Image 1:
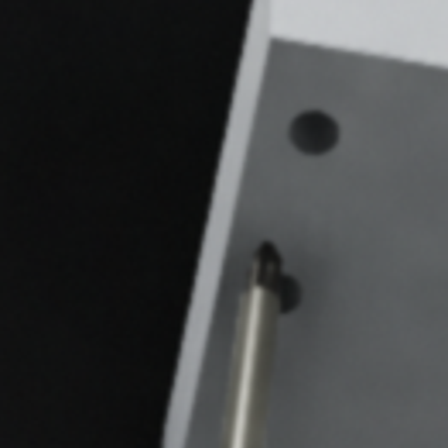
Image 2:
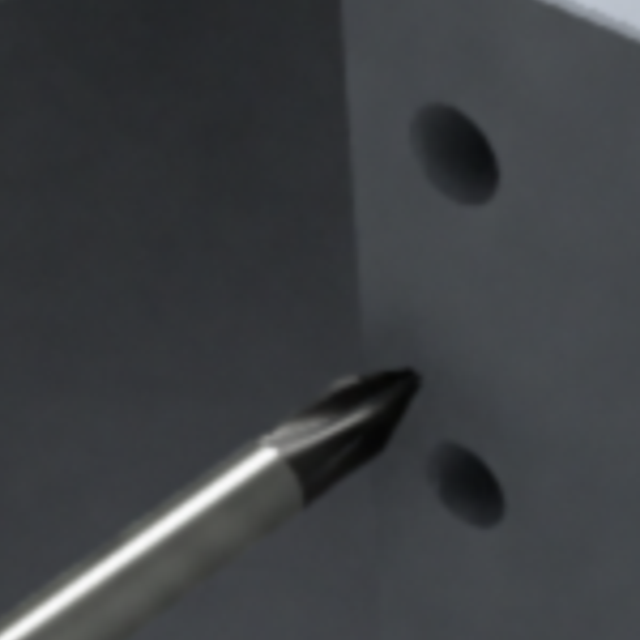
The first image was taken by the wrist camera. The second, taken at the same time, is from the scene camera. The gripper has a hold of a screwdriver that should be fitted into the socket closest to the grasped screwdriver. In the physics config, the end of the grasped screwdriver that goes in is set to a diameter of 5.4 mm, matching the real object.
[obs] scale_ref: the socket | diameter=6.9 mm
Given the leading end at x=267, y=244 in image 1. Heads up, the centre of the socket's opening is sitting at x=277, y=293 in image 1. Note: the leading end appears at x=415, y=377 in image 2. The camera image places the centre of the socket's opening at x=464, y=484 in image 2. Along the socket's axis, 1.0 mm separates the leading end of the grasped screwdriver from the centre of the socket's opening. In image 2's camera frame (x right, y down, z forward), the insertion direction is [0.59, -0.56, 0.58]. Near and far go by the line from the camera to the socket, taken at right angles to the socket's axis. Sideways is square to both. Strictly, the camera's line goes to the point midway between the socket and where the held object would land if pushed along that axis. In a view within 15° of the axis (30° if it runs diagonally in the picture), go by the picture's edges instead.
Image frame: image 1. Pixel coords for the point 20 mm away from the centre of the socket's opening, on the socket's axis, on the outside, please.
x=275, y=390

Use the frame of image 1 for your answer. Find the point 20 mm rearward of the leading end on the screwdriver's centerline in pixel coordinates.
x=255, y=338

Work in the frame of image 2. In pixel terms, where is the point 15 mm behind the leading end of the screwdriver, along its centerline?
x=248, y=495

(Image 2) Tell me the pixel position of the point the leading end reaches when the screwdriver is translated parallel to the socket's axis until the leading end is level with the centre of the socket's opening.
x=425, y=368

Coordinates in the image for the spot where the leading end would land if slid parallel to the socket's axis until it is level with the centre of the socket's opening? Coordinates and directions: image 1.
x=267, y=239

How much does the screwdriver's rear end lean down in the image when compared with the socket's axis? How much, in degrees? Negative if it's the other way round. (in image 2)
-3

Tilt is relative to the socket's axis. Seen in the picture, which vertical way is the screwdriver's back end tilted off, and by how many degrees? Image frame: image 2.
Up, 3°

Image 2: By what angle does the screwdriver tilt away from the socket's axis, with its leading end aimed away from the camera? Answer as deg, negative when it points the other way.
-2

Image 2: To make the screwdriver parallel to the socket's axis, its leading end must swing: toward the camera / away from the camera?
Away

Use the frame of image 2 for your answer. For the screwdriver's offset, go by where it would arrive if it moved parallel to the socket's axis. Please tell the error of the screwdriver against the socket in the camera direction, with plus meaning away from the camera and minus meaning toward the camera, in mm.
-5.0 mm

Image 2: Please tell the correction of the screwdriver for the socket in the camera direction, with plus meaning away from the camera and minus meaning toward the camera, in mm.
+5.0 mm

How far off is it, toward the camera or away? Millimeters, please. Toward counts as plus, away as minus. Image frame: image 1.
+8.9 mm

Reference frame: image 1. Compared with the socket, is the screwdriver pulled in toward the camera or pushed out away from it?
Pulled in
